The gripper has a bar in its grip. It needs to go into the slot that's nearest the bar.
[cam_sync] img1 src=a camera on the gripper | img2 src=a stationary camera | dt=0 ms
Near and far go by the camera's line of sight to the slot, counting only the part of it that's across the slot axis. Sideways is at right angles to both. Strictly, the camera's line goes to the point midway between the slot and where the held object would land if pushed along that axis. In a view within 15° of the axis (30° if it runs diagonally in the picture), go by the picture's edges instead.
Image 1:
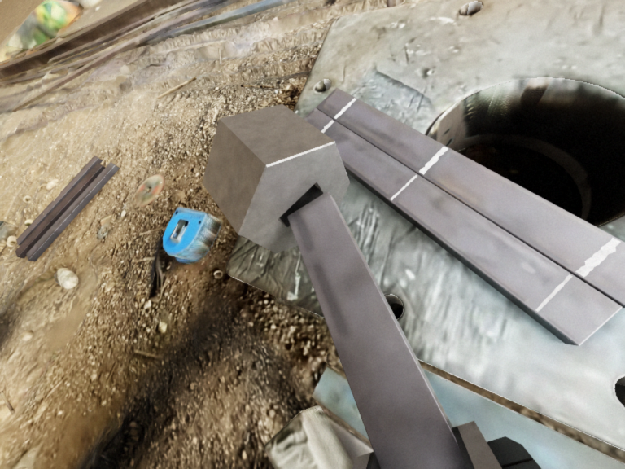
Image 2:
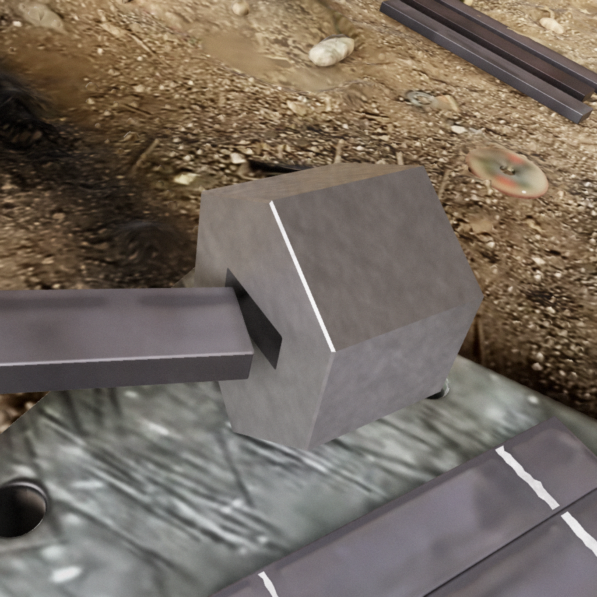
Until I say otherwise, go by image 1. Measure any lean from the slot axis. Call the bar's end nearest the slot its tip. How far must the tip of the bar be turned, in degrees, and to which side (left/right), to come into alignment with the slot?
17.3 degrees, left
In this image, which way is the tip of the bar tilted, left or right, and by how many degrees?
Right, 17.3 degrees
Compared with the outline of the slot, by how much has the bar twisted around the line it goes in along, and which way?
Anticlockwise, 3.5°.
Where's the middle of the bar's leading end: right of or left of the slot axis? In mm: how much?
right, 3 mm
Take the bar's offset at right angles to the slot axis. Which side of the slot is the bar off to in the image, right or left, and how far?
Right, 3 mm
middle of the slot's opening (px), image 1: [301, 205]
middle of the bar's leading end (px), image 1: [310, 207]
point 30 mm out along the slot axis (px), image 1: [339, 244]
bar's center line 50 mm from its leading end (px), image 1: [350, 298]
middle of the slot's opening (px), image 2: [250, 317]
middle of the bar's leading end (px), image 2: [241, 331]
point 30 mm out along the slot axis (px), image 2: [137, 353]
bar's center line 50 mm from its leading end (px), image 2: [22, 339]
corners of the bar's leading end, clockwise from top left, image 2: [233, 286], [255, 352], [249, 380], [228, 313]
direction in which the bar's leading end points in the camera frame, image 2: [0.94, -0.02, 0.33]
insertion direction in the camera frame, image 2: [0.83, -0.26, 0.49]
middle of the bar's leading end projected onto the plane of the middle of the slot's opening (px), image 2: [256, 326]
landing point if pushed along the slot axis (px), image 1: [305, 202]
